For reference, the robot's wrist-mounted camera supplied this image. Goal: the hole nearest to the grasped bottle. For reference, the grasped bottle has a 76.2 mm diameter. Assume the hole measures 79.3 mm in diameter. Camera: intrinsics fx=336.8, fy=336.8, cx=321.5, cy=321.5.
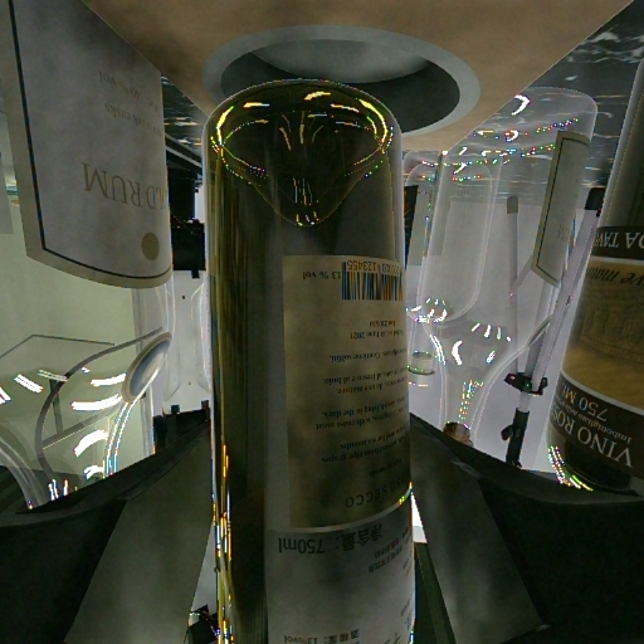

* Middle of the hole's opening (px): [338, 104]
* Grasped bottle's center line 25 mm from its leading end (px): [304, 204]
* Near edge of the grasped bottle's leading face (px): [297, 74]
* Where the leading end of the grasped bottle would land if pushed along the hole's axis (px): [304, 116]
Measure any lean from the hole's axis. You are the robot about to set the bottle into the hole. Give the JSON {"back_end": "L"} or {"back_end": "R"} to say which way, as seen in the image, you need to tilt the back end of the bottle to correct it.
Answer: {"back_end": "L"}
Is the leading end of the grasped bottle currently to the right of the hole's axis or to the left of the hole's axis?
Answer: Left
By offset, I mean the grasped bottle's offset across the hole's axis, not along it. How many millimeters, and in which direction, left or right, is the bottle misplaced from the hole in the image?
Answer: 12.6 mm, left
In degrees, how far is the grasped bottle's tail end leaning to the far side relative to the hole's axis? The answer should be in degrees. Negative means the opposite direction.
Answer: -15
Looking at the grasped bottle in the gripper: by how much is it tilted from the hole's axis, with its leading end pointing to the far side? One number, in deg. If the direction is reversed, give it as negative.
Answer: +15
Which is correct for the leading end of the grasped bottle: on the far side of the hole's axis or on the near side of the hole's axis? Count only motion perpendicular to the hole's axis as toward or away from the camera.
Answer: Far side
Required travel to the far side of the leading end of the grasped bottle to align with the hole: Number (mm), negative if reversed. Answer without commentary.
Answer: -14.8
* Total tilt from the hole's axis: 15 degrees
